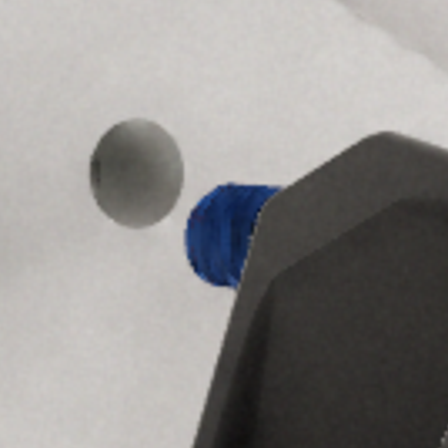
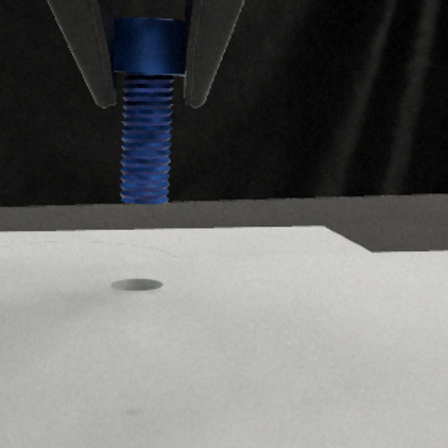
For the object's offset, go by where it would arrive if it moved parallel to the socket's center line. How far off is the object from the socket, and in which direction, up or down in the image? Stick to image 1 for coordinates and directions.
4.7 mm down
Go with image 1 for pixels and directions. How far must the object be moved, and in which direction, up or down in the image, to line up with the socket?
4.7 mm up
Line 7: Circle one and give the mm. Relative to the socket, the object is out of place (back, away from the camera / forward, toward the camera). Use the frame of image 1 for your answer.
Forward, toward the camera, 1.0 mm
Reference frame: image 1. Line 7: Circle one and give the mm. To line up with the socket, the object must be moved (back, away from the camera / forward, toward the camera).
Back, away from the camera, 1.0 mm
